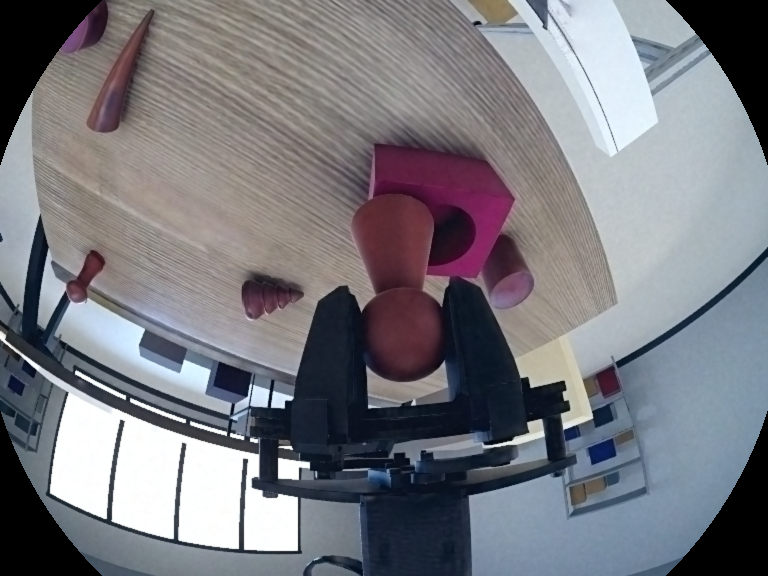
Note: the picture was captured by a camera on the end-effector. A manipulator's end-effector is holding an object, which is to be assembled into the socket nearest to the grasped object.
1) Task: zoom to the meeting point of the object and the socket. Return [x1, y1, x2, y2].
[170, 70, 550, 450]
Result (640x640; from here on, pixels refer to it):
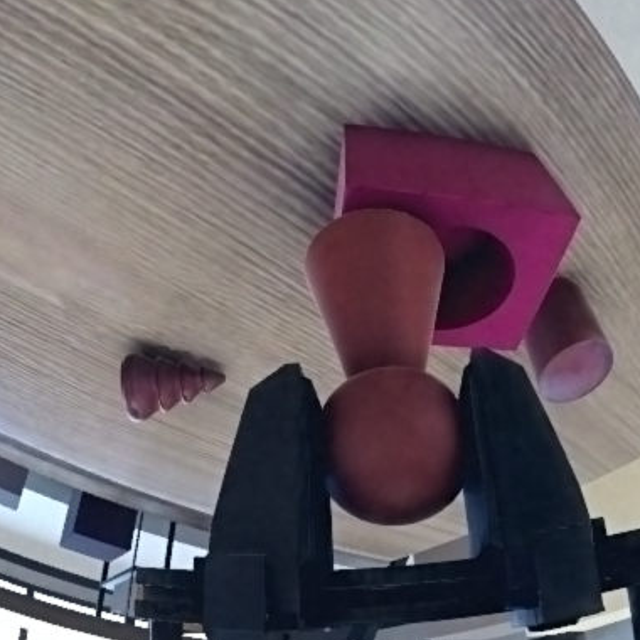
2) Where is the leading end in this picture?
(374, 265)
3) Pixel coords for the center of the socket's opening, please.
(450, 282)
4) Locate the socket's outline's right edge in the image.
(515, 272)
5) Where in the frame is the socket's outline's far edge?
(455, 328)
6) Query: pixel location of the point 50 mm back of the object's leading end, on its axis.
(388, 418)
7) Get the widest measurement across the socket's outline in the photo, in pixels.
135 px
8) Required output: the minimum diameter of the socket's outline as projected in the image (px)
101 px
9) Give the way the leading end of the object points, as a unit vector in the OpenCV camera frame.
[-0.04, -0.78, 0.63]
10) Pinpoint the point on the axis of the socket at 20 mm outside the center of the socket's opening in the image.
(462, 330)
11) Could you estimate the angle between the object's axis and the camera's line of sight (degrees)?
39.0 degrees
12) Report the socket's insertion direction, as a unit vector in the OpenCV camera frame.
[-0.03, -0.77, 0.64]
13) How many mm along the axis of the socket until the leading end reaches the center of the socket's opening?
3 mm
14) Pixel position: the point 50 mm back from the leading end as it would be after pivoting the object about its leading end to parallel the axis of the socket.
(387, 416)
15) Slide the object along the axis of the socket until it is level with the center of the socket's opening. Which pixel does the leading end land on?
(374, 260)
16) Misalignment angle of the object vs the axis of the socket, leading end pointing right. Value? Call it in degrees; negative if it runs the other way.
-0.1
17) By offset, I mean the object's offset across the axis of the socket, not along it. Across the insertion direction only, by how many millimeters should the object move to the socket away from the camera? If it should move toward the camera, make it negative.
+13 mm
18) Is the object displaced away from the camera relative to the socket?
No
